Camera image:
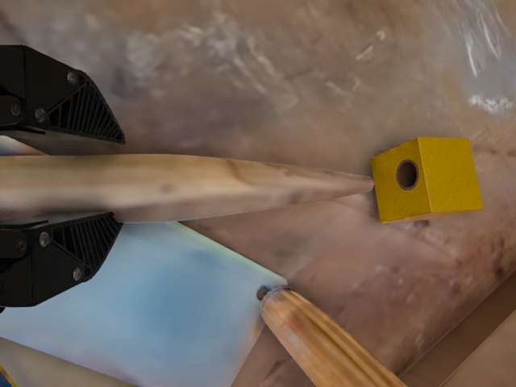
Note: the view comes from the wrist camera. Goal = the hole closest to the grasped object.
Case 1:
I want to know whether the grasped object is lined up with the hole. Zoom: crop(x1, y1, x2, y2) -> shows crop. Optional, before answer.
crop(260, 40, 450, 230)
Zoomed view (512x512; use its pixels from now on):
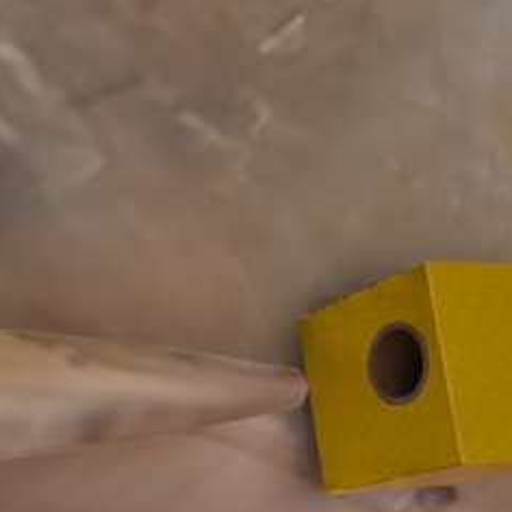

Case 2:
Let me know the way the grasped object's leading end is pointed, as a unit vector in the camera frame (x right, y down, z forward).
[0.93, -0.02, 0.38]

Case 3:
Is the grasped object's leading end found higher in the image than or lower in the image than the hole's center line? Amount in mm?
lower, 5 mm

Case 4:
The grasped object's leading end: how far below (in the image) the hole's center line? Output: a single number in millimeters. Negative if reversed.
5

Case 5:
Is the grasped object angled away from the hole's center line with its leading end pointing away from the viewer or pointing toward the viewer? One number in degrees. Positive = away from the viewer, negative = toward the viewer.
-1.2

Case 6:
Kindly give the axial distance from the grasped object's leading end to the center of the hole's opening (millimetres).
27 mm

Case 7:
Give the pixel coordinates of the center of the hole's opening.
(397, 363)

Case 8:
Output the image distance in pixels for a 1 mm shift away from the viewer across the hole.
3.2

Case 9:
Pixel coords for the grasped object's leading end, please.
(302, 388)

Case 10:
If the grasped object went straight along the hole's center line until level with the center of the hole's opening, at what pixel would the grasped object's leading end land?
(396, 385)
